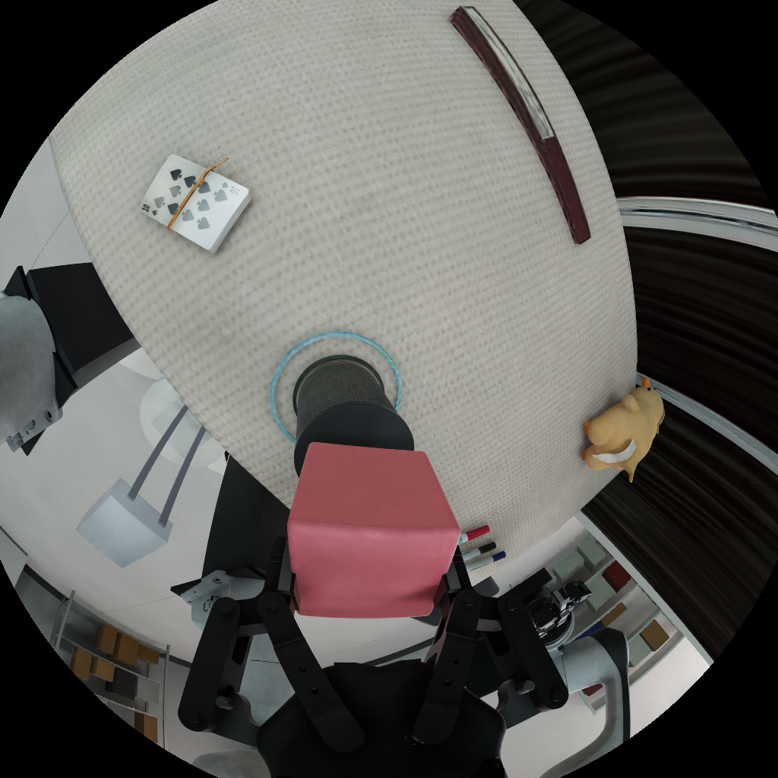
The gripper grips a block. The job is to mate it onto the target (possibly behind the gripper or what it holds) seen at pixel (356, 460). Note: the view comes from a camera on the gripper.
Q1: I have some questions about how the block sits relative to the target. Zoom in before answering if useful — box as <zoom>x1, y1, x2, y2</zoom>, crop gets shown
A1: <zoom>180, 330, 480, 630</zoom>
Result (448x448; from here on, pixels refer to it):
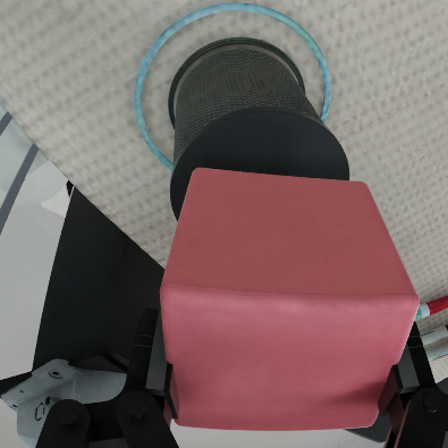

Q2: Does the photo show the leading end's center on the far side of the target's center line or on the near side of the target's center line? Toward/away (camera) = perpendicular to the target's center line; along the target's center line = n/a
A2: Far side

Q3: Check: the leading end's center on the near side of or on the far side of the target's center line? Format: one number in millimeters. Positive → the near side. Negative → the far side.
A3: -5.9

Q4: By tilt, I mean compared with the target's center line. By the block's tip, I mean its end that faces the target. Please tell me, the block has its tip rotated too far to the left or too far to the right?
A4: Too far to the right.
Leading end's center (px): (276, 247)

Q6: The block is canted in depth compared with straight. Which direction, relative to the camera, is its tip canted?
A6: Away from the camera

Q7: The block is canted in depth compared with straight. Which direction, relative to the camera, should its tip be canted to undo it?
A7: Toward the camera
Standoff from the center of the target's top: 29.1 mm
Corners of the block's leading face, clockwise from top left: (193, 164), (374, 180), (341, 307), (191, 299)

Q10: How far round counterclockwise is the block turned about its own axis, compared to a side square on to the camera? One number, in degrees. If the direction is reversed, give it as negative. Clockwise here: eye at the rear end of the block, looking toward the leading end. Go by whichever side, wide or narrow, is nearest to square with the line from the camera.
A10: -8.8
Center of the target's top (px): (262, 194)
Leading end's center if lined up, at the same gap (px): (275, 237)
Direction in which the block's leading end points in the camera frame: [-0.11, -0.30, 0.95]
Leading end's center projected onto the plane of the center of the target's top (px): (263, 204)
